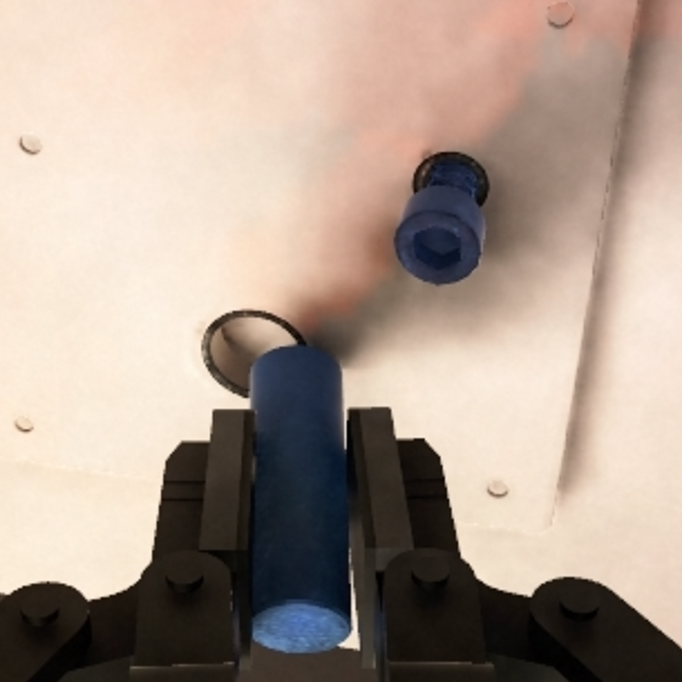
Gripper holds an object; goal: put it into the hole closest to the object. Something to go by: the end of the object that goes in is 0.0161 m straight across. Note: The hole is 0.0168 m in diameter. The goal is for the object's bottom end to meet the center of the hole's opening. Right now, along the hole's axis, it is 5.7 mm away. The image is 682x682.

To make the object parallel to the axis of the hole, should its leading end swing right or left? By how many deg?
14 degrees right

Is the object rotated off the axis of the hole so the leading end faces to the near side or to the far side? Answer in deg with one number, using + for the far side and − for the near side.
-10

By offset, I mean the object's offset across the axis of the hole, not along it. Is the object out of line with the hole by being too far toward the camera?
Yes

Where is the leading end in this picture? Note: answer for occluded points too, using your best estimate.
(296, 373)

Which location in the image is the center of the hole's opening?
(255, 356)

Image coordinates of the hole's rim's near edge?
(267, 319)

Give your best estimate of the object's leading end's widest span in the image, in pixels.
92

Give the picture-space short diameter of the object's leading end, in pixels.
59

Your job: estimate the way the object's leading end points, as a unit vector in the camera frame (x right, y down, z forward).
[0.01, -0.74, 0.67]

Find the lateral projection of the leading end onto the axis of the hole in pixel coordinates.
(248, 374)

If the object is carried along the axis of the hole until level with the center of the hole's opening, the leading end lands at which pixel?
(302, 354)

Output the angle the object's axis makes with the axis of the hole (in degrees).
17
